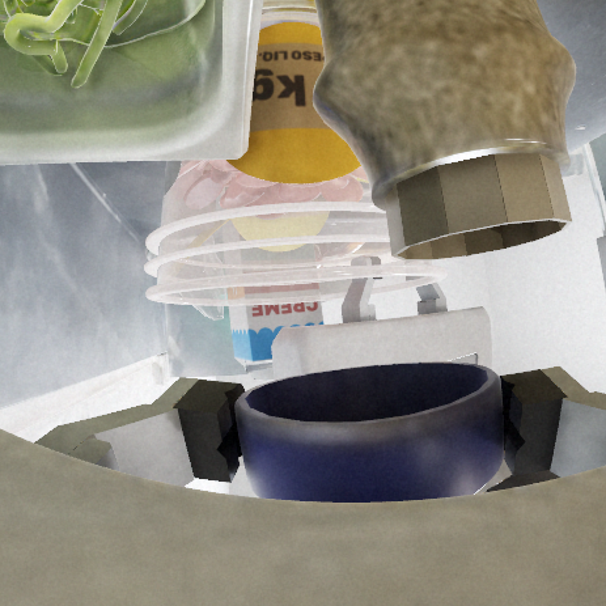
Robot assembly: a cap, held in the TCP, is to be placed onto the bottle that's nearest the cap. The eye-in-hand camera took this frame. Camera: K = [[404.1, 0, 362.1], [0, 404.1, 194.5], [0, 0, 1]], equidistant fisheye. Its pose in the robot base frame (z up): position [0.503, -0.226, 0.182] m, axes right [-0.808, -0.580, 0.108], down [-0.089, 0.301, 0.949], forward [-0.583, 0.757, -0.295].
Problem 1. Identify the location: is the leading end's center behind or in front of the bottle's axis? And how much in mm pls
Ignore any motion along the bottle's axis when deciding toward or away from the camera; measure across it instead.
in front, 23.0 mm
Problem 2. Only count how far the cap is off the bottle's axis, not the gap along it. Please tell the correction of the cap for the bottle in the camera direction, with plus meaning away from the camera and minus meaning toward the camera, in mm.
+23.0 mm
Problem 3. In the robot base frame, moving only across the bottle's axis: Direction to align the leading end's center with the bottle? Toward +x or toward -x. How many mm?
-x, 39.1 mm
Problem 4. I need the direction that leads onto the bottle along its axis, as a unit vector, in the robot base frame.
[0.00, 0.00, -1.00]
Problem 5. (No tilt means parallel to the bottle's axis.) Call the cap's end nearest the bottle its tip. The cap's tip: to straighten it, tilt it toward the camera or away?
Away, by 2°.
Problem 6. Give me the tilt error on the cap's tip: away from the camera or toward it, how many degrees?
Toward the camera, 2°
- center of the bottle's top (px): [483, 243]
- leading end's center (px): [366, 386]
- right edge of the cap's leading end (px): [498, 371]
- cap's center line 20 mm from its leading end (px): [375, 467]
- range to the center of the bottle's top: 11.3 cm
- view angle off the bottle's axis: 82 deg
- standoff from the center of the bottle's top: 31.0 mm
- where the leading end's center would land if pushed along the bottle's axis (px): [351, 248]
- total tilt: 3 deg
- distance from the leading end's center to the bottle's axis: 39.7 mm
